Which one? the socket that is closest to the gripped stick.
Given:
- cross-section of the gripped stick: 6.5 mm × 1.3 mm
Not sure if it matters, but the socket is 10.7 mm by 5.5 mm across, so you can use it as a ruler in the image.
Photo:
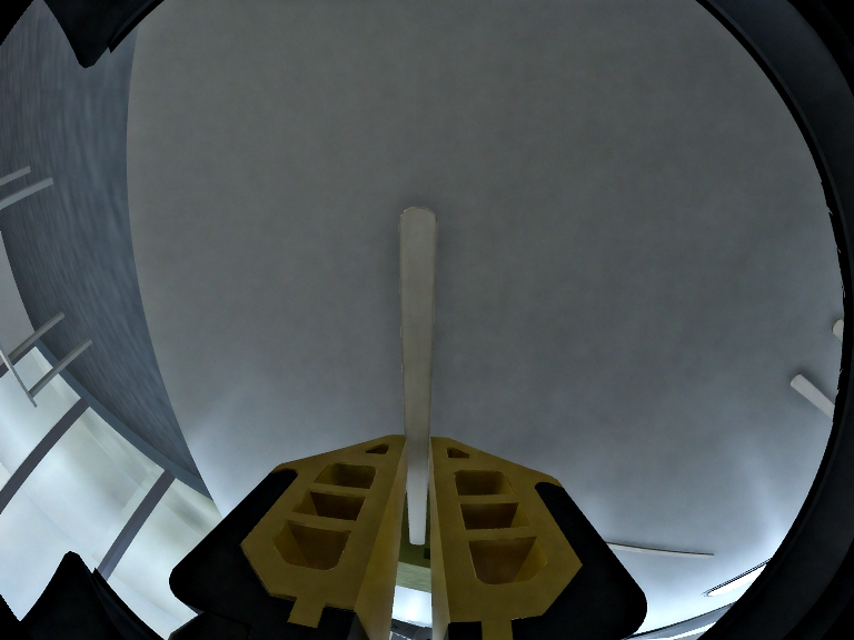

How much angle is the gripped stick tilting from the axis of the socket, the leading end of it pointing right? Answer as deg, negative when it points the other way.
0
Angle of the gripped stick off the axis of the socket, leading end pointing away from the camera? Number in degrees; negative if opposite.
0
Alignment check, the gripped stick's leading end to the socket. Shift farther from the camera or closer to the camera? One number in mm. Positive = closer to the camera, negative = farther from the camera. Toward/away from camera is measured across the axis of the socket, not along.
2.9
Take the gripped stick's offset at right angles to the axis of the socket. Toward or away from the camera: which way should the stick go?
Toward the camera
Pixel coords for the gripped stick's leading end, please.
(417, 543)
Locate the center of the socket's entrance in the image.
(433, 554)
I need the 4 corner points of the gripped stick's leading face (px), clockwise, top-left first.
(411, 541), (423, 542), (423, 545), (410, 544)
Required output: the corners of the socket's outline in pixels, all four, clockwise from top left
(423, 547), (446, 551), (443, 562), (420, 557)
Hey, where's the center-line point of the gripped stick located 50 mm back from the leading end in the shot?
(417, 493)
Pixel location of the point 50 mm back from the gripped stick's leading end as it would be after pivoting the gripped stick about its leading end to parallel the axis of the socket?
(416, 493)
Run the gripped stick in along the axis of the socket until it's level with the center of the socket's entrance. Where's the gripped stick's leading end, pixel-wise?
(417, 548)
